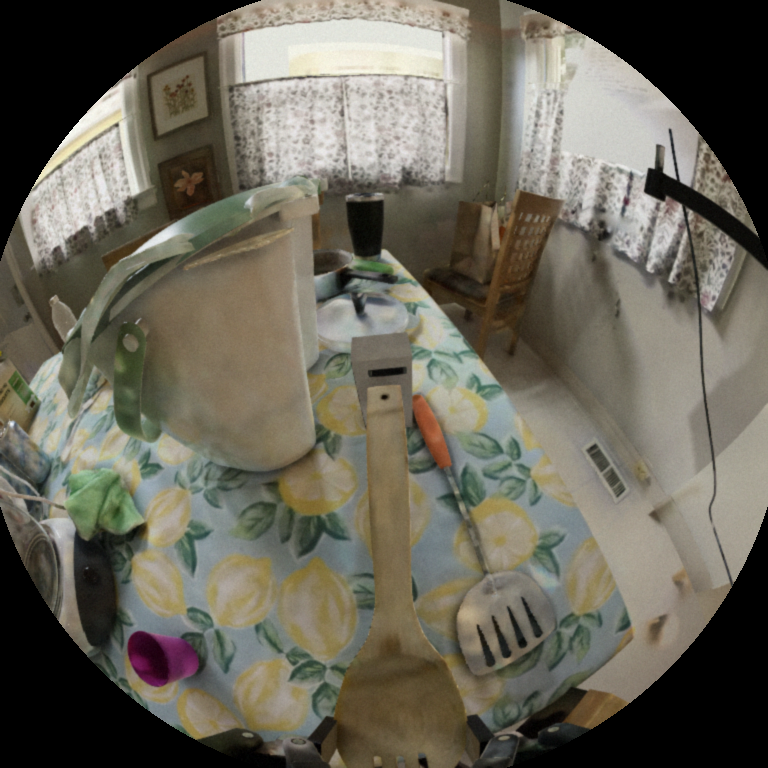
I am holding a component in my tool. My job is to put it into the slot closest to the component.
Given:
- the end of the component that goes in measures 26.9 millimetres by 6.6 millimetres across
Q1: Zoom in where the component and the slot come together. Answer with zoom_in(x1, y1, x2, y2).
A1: zoom_in(310, 340, 480, 510)
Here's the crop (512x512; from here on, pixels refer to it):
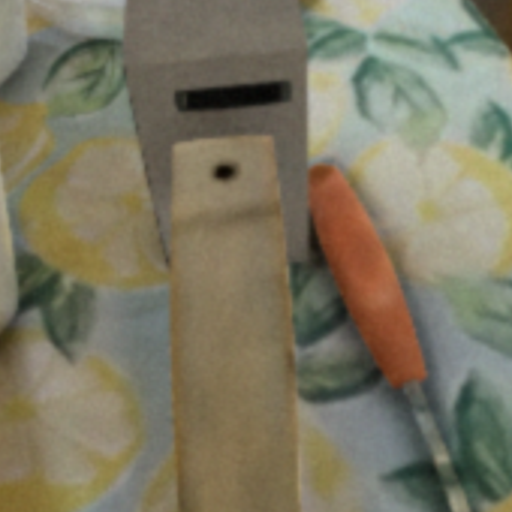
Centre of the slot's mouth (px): (233, 97)
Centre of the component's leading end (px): (221, 144)
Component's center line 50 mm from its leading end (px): (230, 301)
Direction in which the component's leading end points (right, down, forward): [-0.04, -0.70, 0.72]
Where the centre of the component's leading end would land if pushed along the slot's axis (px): (217, 91)
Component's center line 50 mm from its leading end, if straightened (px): (233, 305)
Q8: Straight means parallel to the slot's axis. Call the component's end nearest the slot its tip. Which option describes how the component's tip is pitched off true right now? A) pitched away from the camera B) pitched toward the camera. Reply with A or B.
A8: A
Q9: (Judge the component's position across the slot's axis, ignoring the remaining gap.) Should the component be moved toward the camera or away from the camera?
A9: away from the camera
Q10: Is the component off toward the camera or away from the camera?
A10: toward the camera
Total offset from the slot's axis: 5.0 mm
